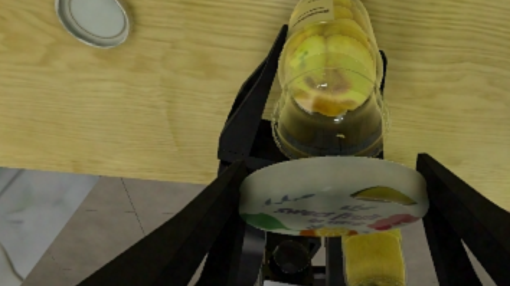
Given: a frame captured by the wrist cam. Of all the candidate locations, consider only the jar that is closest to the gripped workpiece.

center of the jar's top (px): (331, 132)
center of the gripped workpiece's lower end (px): (332, 190)
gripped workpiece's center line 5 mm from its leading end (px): (333, 206)
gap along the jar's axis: 3.95 cm
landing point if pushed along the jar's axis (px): (331, 112)

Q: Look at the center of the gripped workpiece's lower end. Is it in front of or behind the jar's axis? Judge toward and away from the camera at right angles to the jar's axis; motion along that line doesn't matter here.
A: in front

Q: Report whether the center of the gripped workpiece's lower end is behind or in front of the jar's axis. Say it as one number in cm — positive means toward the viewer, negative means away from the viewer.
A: 1.16

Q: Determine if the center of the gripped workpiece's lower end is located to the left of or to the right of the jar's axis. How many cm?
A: right, 0.02 cm

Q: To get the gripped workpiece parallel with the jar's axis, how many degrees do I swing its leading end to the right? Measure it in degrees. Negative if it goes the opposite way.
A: 1.0

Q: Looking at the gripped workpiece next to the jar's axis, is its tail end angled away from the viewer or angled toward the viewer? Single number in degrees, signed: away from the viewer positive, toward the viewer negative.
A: 20.9

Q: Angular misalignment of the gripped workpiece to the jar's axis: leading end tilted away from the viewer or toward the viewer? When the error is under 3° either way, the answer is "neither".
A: toward
